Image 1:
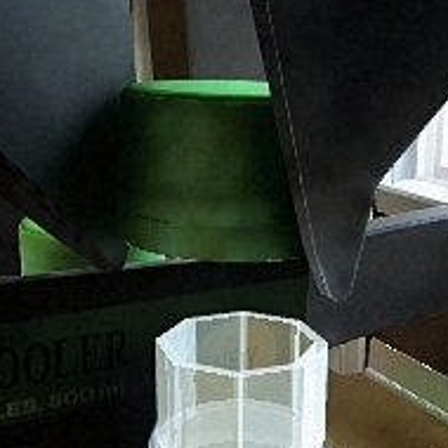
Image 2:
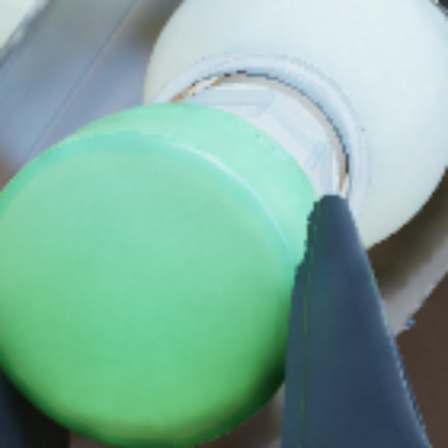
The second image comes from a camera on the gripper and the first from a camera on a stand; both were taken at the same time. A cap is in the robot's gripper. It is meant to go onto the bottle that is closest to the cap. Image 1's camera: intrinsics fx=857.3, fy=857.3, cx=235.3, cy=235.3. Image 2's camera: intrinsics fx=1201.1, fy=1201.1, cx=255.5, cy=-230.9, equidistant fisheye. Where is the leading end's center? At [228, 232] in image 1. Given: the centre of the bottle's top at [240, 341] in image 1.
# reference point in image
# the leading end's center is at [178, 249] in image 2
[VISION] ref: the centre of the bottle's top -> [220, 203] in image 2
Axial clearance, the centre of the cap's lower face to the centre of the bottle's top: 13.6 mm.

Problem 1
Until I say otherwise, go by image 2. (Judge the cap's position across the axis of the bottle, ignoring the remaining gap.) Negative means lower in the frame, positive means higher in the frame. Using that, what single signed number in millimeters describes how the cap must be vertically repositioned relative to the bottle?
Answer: +1.1 mm
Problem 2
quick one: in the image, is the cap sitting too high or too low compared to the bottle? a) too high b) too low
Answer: b
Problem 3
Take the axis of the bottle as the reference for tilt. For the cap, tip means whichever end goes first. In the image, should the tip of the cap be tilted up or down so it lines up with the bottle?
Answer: up
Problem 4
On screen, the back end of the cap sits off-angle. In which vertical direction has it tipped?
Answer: Up
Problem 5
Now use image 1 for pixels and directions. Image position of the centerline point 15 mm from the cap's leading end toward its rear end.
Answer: [232, 102]
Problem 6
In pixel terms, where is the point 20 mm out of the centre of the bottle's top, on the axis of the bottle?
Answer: [241, 178]
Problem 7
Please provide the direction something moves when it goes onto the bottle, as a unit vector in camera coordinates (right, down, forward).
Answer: [0.00, 0.96, 0.26]
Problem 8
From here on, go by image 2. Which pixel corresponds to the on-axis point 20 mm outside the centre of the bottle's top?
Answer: [175, 256]
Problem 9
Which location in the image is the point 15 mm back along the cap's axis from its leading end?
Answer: [138, 292]
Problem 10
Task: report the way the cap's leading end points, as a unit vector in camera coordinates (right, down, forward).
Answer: [0.13, 0.17, 0.98]
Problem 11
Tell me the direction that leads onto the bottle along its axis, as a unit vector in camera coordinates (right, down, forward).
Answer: [0.15, 0.14, 0.98]
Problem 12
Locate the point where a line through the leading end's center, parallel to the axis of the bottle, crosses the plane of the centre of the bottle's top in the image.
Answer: [208, 214]
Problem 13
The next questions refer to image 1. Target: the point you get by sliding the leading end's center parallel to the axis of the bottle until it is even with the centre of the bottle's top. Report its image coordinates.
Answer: [228, 342]
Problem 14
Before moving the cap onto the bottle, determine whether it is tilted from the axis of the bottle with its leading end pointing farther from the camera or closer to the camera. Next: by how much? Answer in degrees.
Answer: closer, 1°
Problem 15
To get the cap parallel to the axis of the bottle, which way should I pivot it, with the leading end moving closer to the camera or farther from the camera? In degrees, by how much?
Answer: farther, 1°
